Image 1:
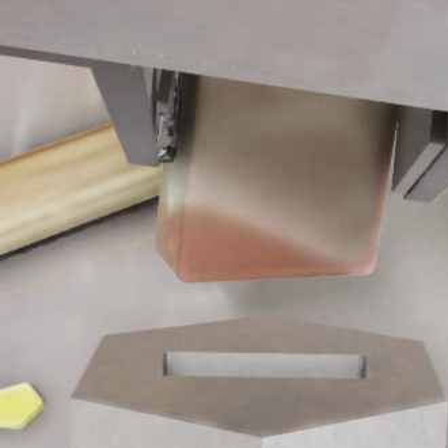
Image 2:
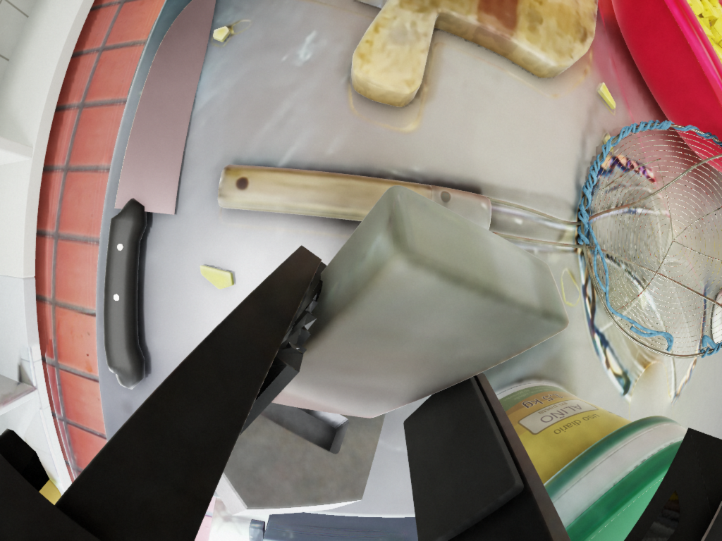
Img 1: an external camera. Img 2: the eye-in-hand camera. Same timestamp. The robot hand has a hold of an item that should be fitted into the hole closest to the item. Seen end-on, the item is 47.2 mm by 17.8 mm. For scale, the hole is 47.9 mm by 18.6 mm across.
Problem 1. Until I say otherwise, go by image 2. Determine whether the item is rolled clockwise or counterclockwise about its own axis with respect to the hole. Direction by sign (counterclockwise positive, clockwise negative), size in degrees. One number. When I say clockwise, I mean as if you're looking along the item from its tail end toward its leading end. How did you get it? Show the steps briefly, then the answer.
Across its leading end, its midline runs from (312,411) to (315,364)
Matched to the hole, that would run from (303,407) to (323,368)
So it's rolled about 22° counterclockwise
=> 22

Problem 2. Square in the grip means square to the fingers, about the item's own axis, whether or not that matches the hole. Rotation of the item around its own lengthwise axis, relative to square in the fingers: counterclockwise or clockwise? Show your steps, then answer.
Across its leading end, its midline runs from (312,411) to (315,364)
Square in the fingers, that would run from (304,408) to (323,368)
So it's rolled about 21° counterclockwise
=> counterclockwise

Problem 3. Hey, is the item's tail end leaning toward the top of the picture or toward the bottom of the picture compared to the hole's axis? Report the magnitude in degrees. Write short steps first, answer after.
Leading end at (313,387)
50 mm back along its center line: (396,333)
If it were straight, that would be at (389,302)
The difference has a component of 26.1 px toward the bottom of the picture
At about 3.02 px/mm, that's 26.1 / 3.02 = 8.6 mm
Its tail end leans asin(8.6 / 50) = 10° that way, so its leading end points toward the top of the picture
=> down, 10 deg
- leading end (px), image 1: (265,267)
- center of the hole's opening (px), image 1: (265,364)
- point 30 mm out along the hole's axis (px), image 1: (268,238)
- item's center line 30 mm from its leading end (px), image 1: (280,139)
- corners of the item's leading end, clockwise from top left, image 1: (153,255), (342,250), (373,278), (177,286)
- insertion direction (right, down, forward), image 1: [-0.07, 0.96, 0.26]
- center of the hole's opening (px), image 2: (293,410)
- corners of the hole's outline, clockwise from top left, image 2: (253,364), (350,419), (337,455), (232,397)
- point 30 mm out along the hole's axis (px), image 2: (322,379)
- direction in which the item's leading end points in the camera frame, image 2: [-0.51, 0.53, 0.68]
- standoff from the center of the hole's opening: 23.3 mm
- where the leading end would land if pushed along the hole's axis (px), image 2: (292,410)
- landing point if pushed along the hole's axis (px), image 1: (263,365)
